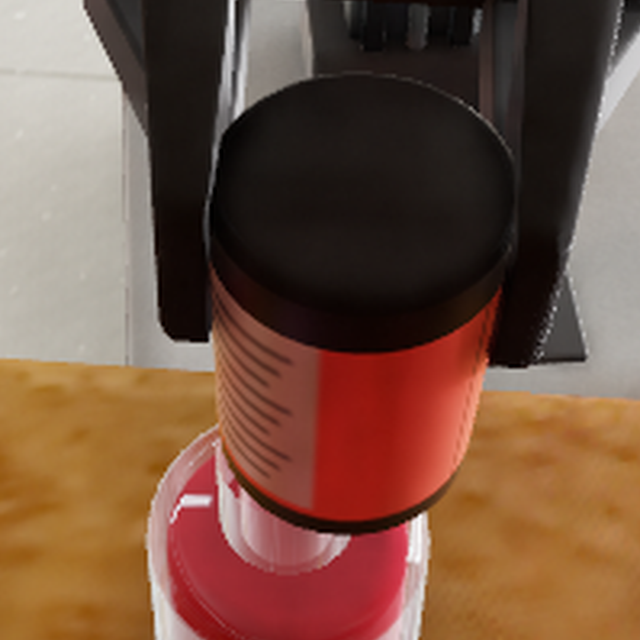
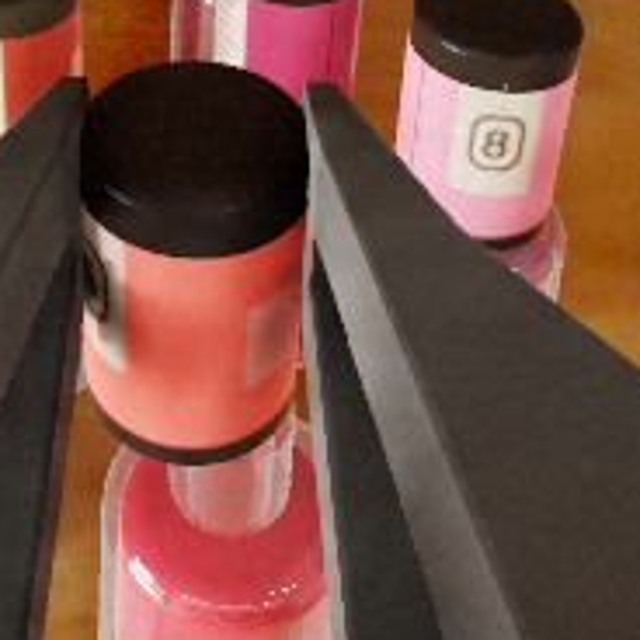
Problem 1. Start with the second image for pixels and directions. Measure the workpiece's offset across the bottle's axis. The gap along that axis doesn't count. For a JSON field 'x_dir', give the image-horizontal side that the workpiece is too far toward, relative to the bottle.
left
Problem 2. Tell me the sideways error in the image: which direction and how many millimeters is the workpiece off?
Left, 4.7 mm
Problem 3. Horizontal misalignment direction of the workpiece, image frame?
left
